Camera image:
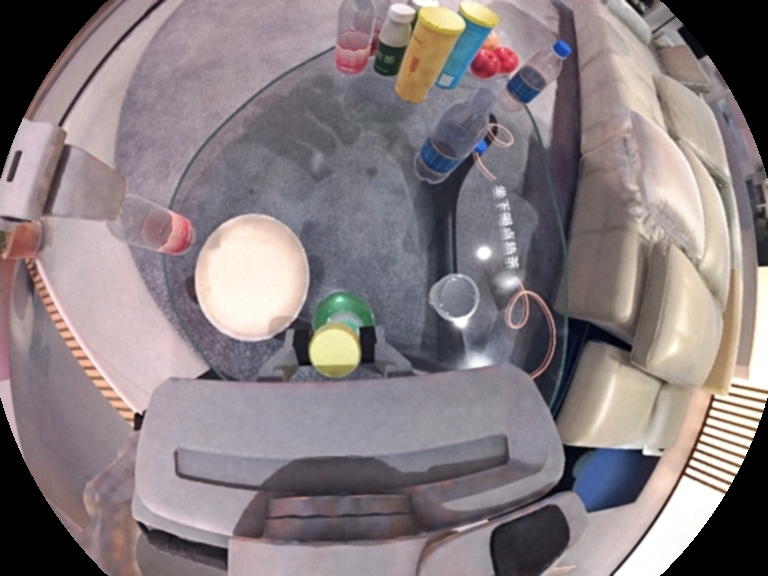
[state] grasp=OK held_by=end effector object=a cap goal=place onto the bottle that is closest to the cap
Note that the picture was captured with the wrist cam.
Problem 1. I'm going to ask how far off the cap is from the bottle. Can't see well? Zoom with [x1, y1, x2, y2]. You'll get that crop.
[290, 290, 390, 390]
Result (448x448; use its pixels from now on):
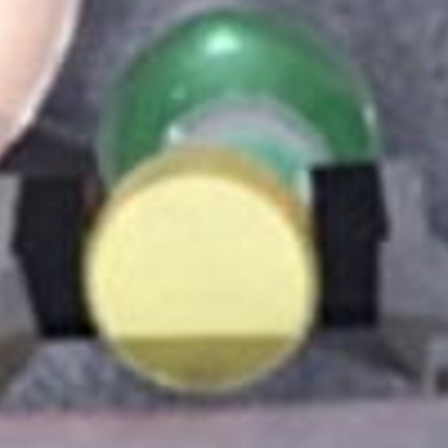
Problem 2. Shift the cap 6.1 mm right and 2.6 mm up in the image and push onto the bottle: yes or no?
Yes. It's already straight, so go ahead.
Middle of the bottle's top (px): [244, 198]
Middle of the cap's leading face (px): [205, 253]
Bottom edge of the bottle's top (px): [246, 272]
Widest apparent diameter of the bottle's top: 152 px
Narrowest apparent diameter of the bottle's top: 148 px
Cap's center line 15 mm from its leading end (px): [201, 275]
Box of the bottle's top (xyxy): [169, 122, 320, 271]
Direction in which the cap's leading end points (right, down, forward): [-0.13, 0.02, 0.99]
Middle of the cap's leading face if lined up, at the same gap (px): [248, 235]
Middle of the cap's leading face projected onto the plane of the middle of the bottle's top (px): [209, 213]
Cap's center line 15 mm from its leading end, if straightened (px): [204, 276]
